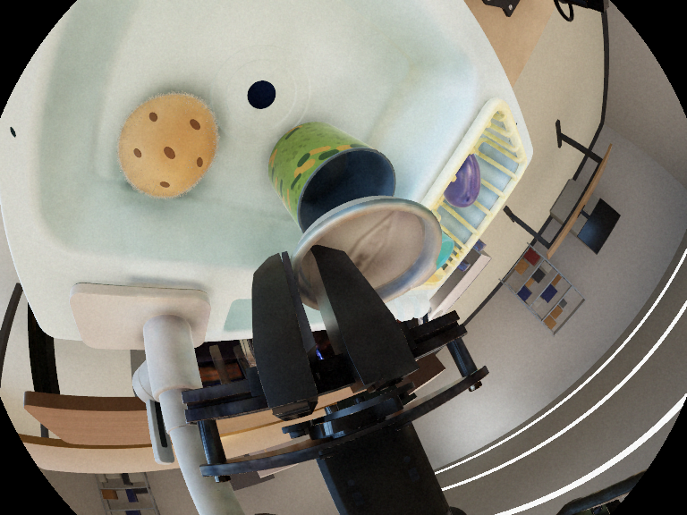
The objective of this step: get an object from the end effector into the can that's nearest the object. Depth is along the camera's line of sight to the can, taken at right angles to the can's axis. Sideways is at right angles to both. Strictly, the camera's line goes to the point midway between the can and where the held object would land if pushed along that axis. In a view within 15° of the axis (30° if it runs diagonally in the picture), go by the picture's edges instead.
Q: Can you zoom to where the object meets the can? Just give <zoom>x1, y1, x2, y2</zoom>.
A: <zoom>190, 70, 530, 410</zoom>
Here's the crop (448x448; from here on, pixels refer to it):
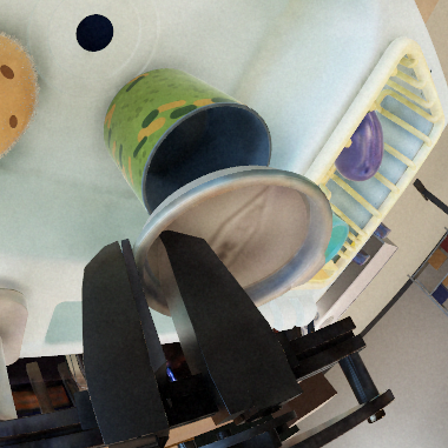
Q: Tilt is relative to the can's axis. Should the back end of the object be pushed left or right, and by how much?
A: Right, 12°
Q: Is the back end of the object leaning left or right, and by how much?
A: Left, 12°
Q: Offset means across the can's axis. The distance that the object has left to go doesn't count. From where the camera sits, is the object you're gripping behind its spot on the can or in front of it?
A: In front
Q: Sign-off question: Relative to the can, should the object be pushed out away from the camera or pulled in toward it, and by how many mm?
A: Out away from the camera, 12.0 mm
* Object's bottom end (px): (230, 241)
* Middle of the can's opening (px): (212, 173)
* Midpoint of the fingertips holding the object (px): (145, 261)
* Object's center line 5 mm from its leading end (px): (235, 253)
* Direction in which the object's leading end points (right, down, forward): [-0.27, -0.72, 0.63]
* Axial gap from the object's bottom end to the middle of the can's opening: 39.6 mm
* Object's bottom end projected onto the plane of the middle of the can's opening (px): (175, 178)
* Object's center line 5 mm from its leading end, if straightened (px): (239, 251)
